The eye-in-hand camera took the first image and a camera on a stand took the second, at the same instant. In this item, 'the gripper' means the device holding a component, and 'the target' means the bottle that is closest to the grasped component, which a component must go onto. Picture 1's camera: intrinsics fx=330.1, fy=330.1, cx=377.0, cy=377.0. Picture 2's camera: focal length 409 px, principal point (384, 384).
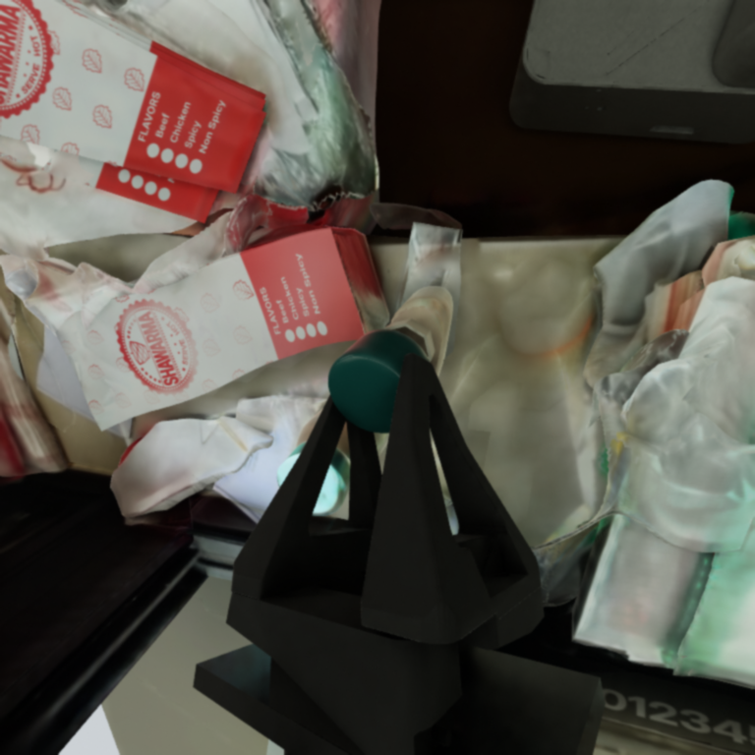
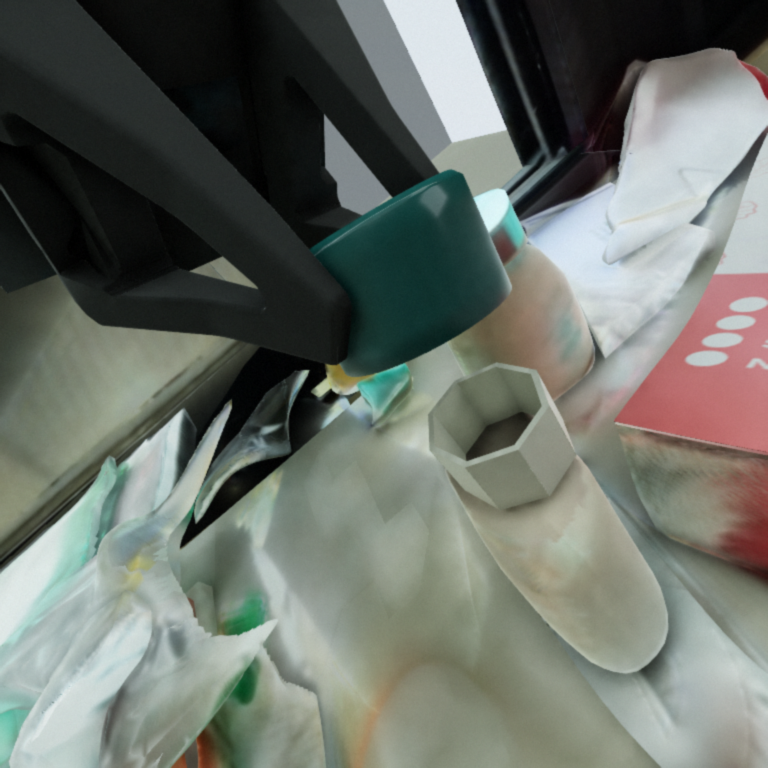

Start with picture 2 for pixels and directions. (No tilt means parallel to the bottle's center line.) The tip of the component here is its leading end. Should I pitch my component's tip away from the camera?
Yes.
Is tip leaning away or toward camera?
toward
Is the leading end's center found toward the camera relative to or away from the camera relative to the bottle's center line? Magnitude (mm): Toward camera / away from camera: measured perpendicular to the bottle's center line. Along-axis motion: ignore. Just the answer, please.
0.2 mm away
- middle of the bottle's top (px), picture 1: (401, 353)
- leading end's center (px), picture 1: (390, 368)
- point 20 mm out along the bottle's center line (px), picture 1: (392, 364)
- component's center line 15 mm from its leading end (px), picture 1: (375, 387)
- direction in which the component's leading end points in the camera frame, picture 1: [0.41, -0.50, 0.76]
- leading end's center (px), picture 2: (423, 327)
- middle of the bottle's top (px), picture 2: (482, 410)
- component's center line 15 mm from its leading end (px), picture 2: (386, 256)
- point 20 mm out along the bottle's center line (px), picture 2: (440, 349)
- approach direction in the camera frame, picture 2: [0.55, 0.65, 0.52]
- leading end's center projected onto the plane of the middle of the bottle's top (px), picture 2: (480, 410)
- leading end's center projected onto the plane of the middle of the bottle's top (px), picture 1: (401, 354)
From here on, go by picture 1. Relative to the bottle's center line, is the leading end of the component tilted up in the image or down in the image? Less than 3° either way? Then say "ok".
up
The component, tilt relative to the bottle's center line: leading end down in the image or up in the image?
up
